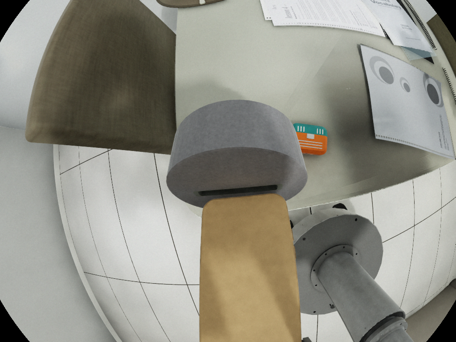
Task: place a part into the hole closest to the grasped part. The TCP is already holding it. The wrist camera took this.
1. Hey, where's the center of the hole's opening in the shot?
(237,190)

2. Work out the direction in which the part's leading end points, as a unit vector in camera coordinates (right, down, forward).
[-0.02, -0.81, 0.59]

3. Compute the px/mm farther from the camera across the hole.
0.4

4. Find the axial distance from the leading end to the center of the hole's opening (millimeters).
8.2

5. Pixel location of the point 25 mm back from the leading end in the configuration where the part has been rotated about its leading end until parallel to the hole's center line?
(244,224)

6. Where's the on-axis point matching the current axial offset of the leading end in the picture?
(237,198)

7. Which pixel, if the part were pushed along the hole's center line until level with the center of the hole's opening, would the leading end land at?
(243,189)

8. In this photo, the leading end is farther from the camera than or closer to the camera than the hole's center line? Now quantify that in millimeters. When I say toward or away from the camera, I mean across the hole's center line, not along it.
Hard to tell from this view: probably between 11.0 mm closer and 1.0 mm closer. A closer look or another angle would help.

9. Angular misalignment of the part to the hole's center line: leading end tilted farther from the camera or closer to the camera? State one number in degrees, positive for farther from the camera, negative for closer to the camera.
6

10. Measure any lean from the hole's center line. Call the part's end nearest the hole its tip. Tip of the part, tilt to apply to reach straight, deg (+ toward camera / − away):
6°

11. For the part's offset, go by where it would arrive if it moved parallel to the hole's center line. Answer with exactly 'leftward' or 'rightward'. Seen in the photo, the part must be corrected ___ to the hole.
leftward

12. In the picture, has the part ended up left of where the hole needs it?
No

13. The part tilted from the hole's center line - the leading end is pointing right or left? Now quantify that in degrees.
1 degree left

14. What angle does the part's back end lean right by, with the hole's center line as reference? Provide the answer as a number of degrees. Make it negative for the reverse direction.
1

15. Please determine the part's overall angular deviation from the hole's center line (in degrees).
6
